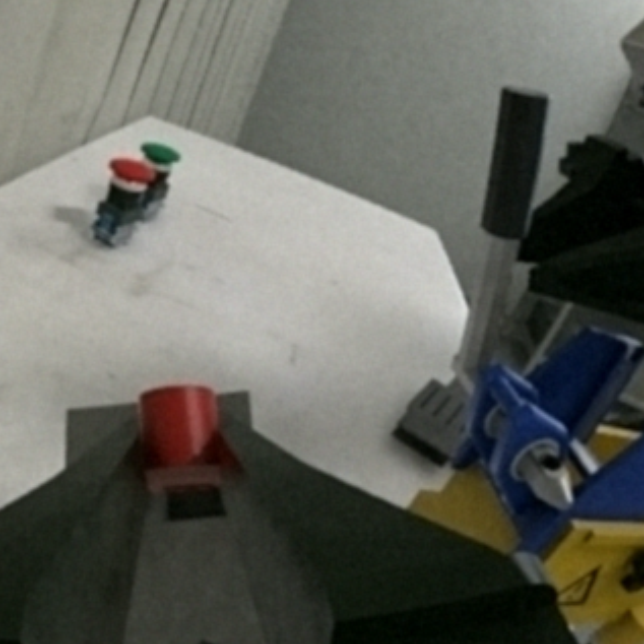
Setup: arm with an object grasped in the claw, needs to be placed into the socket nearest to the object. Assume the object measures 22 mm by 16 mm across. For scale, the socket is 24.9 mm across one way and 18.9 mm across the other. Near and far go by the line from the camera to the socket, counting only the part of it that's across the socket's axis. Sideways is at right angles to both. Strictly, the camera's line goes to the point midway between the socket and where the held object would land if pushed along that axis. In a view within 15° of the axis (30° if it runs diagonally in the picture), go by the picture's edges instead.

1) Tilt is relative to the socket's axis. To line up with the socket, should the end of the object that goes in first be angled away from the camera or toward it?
toward

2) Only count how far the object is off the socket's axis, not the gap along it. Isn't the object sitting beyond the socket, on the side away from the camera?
Yes

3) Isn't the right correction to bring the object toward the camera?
Yes

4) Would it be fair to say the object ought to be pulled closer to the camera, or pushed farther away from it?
pulled

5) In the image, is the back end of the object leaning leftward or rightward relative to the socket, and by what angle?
Rightward, 2°
